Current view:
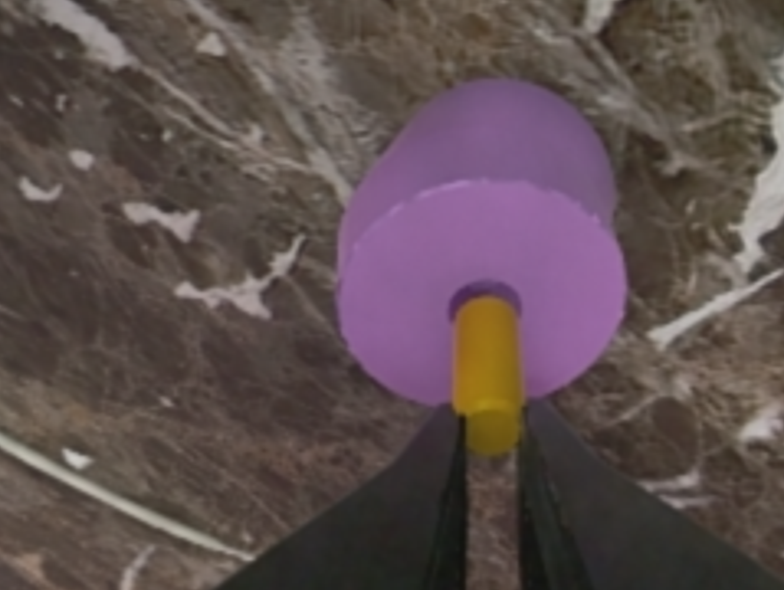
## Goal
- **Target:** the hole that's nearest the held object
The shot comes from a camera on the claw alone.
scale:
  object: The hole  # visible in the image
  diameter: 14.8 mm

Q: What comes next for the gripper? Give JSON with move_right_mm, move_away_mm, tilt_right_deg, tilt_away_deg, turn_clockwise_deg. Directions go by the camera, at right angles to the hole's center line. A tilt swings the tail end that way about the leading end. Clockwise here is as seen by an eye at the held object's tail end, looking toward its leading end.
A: {"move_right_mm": 0.0, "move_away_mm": 4.2, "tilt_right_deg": 4, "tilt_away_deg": 7, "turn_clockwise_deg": 0}
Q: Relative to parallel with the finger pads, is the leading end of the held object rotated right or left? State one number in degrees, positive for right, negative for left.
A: -1
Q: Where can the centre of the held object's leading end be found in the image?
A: (486, 320)
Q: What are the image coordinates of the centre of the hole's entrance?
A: (484, 310)
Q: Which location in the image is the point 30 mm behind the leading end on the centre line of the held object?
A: (490, 424)
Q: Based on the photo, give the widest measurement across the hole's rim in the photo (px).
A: 75 px
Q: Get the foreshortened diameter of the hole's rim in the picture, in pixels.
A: 58 px
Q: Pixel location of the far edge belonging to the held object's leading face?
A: (490, 346)
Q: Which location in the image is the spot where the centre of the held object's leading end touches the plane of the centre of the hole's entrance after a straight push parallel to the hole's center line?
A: (482, 293)
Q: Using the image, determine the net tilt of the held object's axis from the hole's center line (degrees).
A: 8°
